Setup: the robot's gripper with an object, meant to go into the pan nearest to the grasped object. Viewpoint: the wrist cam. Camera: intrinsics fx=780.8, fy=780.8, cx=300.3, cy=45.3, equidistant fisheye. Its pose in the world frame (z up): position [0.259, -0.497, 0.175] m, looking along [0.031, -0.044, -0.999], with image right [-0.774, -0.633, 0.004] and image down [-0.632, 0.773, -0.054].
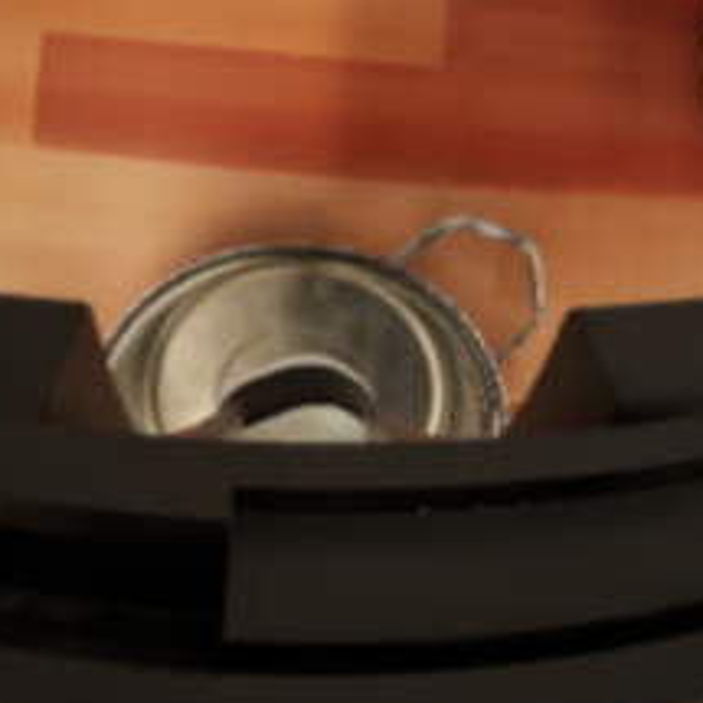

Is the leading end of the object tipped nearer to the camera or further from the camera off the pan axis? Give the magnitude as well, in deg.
Nearer, 3°
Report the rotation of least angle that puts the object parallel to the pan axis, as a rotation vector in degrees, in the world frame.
[1, 3, 0]
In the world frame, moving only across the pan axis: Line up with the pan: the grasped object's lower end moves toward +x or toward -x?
-x
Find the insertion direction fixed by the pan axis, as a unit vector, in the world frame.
[0.00, 0.00, -1.00]
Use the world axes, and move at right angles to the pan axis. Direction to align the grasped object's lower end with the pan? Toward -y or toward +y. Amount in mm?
+y, 7.3 mm
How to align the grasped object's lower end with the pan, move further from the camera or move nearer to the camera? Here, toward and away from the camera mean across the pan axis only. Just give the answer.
Further
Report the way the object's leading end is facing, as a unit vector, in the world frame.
[0.05, -0.02, -1.00]
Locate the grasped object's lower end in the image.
[298, 421]
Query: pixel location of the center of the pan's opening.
[294, 450]
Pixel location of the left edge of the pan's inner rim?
[86, 440]
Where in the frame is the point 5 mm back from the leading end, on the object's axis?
[298, 431]
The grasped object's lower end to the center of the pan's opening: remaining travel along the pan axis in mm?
3.0 mm
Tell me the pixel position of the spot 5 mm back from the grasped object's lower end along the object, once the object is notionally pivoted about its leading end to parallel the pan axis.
[298, 430]
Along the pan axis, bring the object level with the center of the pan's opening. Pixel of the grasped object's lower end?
[298, 416]
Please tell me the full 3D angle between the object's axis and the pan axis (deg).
3°
